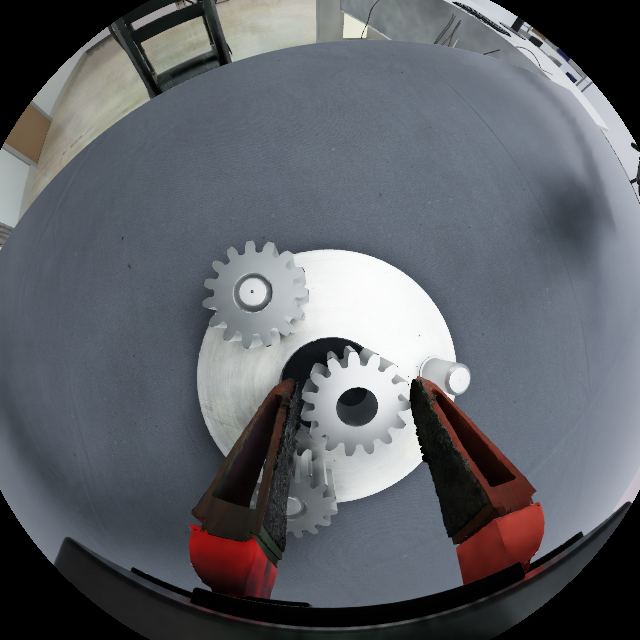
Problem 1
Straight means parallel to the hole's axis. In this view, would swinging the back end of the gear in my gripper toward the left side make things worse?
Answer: Yes
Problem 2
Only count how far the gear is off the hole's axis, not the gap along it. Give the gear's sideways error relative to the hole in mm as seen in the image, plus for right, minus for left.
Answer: +9 mm
